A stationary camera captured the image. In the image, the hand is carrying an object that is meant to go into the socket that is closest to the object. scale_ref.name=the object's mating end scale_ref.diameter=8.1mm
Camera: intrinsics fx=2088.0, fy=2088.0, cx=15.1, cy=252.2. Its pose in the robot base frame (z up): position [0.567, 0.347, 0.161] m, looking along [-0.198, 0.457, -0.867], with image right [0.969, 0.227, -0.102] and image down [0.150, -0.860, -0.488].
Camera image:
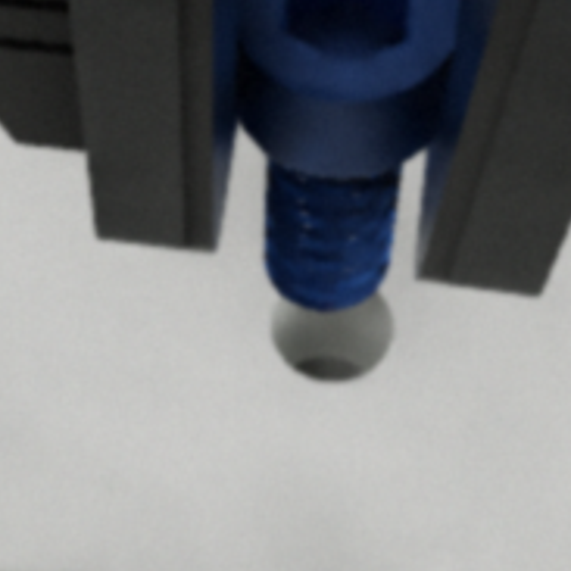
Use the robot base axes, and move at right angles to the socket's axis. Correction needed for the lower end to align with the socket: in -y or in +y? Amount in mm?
+y, 5.7 mm

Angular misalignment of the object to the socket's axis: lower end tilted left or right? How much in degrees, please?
Left, 1 deg

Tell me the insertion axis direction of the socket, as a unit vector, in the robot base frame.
[0.00, 0.00, -1.00]

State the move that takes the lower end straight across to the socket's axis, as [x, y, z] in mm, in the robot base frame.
[0.1, 5.7, 0.0]

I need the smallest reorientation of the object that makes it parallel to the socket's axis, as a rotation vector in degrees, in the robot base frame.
[1, -1, 0]

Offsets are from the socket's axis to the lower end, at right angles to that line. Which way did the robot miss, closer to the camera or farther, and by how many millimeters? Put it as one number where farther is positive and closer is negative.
-5.7 mm

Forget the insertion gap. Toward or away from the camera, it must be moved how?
Away from the camera
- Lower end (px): [326, 261]
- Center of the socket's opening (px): [331, 326]
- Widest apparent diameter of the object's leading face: 127 px
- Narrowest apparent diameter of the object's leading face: 108 px
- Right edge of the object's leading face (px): [389, 265]
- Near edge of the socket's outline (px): [328, 380]
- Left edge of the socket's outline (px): [271, 322]
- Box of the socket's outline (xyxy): [271, 273, 391, 379]
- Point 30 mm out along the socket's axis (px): [346, 107]

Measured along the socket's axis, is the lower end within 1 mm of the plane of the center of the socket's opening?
No
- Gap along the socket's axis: 20.2 mm
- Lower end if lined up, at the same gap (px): [340, 187]
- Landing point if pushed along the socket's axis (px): [318, 393]
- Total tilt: 1 deg
